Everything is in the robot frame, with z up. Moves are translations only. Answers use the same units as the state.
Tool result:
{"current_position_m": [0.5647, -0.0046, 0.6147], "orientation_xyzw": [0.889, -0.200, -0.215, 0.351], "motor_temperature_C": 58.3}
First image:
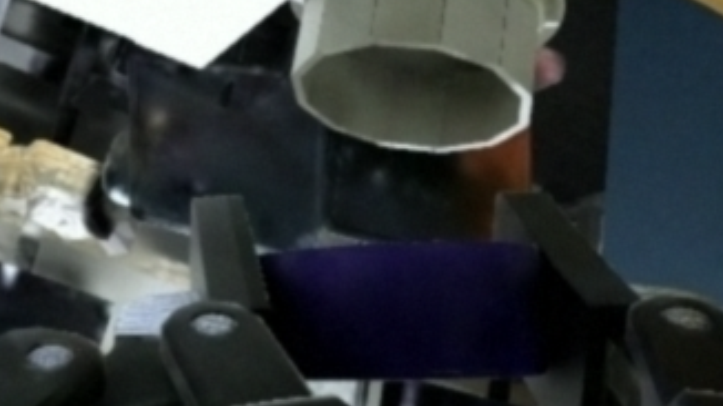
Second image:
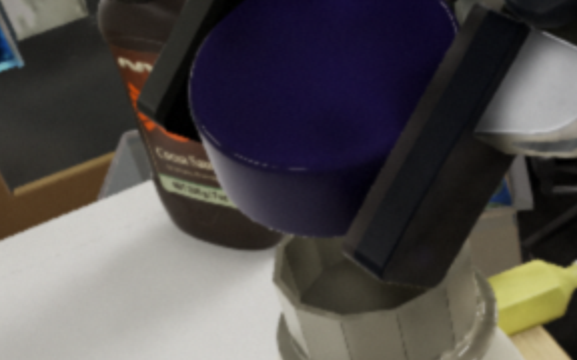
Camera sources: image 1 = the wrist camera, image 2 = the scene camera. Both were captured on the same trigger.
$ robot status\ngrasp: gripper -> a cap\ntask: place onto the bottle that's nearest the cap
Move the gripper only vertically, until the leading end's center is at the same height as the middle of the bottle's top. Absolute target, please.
[0.5647, -0.0046, 0.5903]
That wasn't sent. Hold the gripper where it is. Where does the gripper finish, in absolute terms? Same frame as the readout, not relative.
[0.5647, -0.0046, 0.6147]
